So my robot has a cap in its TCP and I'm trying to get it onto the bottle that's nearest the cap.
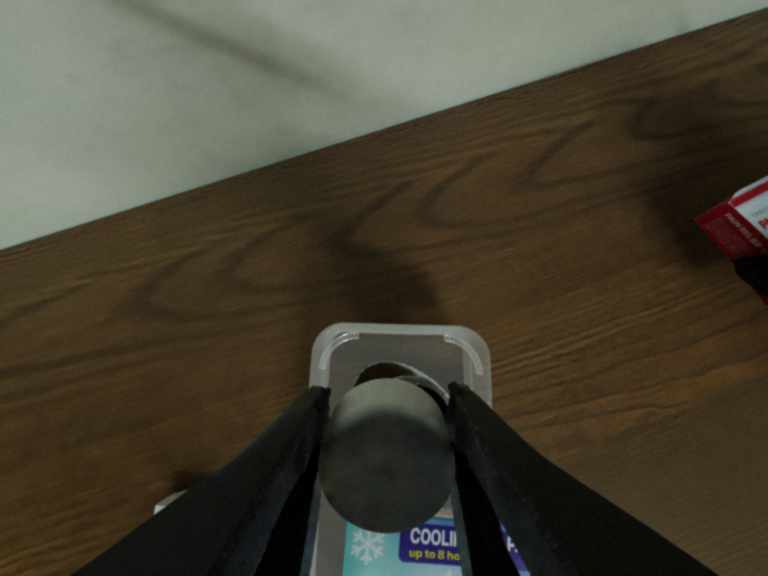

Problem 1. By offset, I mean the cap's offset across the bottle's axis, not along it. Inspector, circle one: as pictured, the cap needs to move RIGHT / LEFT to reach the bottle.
Right
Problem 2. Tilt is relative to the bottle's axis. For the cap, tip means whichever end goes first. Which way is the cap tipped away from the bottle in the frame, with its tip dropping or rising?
rising
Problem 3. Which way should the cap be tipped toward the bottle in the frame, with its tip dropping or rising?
dropping
